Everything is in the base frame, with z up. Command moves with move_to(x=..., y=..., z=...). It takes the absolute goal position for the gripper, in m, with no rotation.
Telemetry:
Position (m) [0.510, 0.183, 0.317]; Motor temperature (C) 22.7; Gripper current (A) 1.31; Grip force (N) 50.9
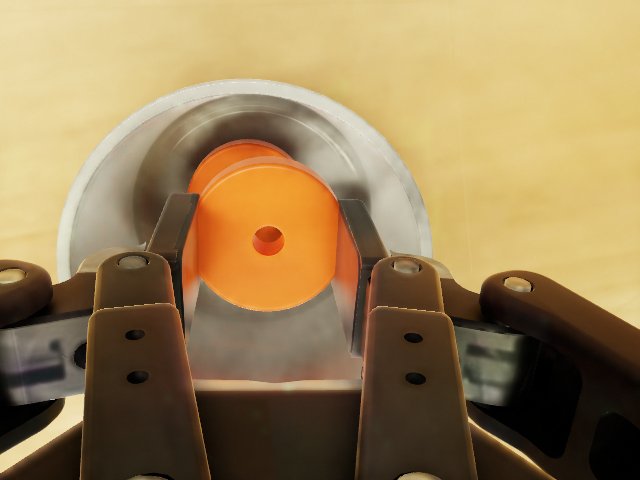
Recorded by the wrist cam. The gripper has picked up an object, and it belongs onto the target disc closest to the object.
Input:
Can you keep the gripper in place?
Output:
move_to(x=0.510, y=0.183, z=0.317)
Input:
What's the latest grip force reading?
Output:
50.9 N
